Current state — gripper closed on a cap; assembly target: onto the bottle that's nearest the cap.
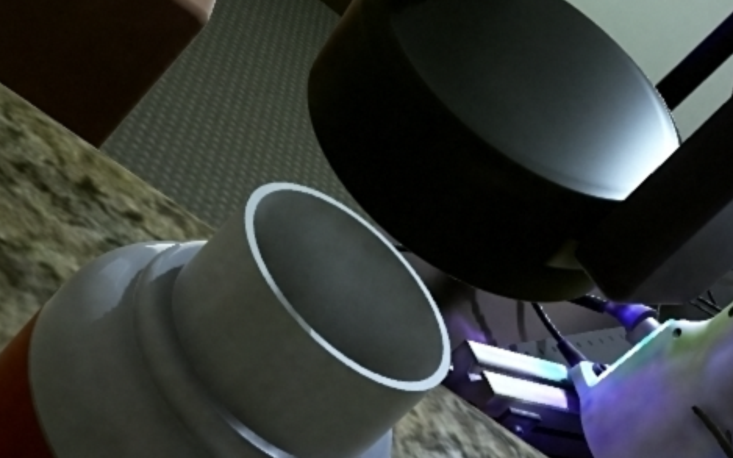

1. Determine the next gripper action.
Tilt the cap's back end 6° right and 14° away from the camera, pivoting on its leading end. Shift the cap 4 mm away from the camera. Then slide it straight on.
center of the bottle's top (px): (351, 280)
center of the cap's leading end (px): (466, 159)
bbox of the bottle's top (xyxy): [243, 182, 448, 388]
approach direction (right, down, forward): [-0.67, 0.69, 0.28]
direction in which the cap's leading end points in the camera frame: [-0.52, 0.70, 0.50]
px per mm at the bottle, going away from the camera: 3.8
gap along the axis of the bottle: 23 mm
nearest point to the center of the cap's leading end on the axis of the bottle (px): (478, 153)
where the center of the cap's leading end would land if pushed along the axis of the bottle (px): (336, 289)
